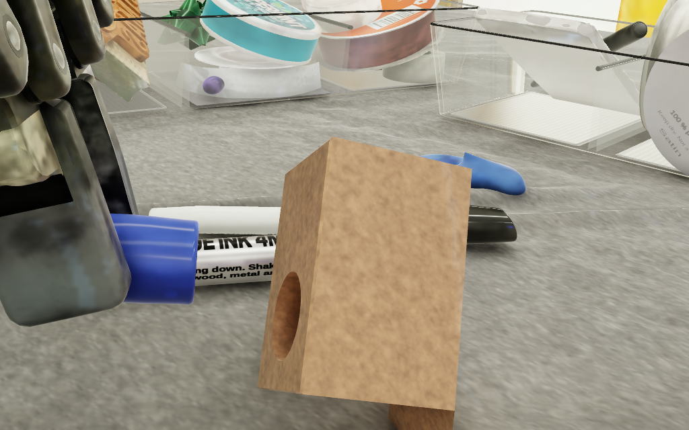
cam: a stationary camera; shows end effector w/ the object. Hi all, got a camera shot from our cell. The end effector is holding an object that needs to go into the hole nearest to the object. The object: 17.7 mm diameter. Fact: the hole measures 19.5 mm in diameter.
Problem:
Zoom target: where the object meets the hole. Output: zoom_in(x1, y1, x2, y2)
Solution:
zoom_in(80, 120, 370, 410)
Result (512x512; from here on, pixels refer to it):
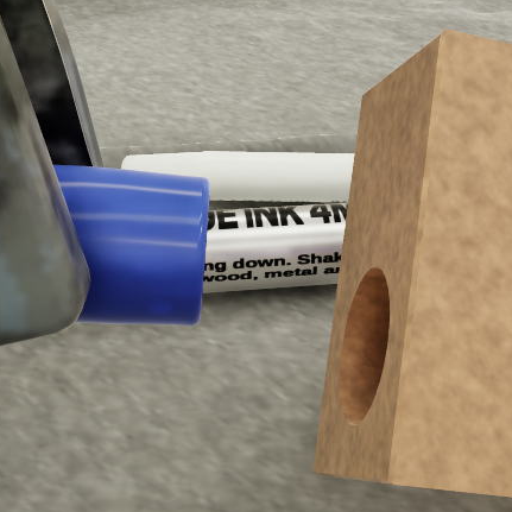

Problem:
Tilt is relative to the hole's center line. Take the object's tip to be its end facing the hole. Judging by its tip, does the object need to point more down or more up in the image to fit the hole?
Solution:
down

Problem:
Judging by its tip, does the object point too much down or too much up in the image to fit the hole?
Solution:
up

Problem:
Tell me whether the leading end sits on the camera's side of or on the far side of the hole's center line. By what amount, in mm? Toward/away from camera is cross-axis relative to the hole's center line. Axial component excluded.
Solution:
3.8 mm to the camera's side

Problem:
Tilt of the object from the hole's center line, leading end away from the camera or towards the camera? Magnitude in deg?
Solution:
10° towards
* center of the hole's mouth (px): [363, 345]
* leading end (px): [205, 251]
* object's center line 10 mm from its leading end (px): [116, 246]
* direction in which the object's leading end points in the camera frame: [0.98, 0.07, 0.18]
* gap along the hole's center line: 21.6 mm
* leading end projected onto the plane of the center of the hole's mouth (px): [382, 280]
